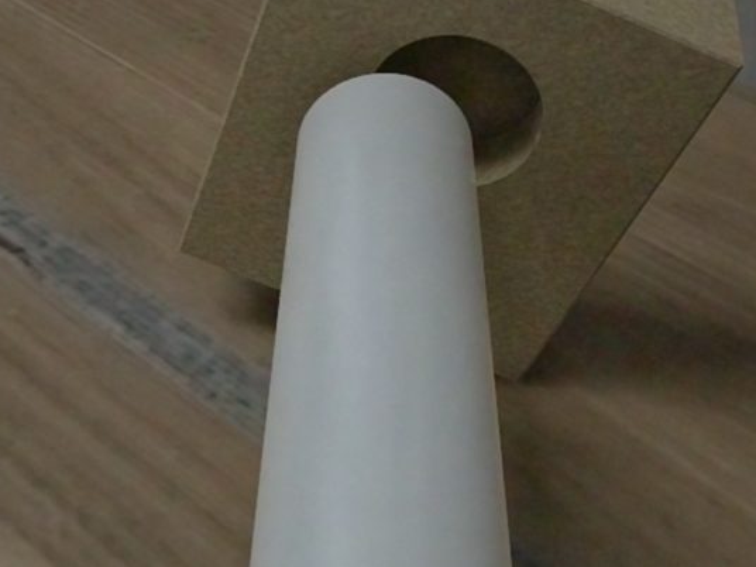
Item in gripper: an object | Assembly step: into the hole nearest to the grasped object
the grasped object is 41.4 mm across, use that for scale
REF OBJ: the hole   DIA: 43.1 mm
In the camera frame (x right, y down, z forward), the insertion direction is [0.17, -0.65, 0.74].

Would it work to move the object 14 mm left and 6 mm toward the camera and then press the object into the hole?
No. That move goes the wrong way. Swing the object's back end 7.8° left and 2.5° away from the camera, pivoting on its leading end. Move the object 14 mm right and 6 mm toward the camera. Then guide it straight in.
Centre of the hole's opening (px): (452, 115)
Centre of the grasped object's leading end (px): (384, 146)
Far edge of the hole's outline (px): (435, 185)
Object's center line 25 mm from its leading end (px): (383, 208)
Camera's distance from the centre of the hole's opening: 28.7 cm
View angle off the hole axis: 33.2°
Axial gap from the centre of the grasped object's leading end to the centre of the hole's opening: 10 mm
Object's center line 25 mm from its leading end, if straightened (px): (368, 209)
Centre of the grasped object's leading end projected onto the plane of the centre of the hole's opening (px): (390, 123)
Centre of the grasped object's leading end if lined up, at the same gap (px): (448, 137)
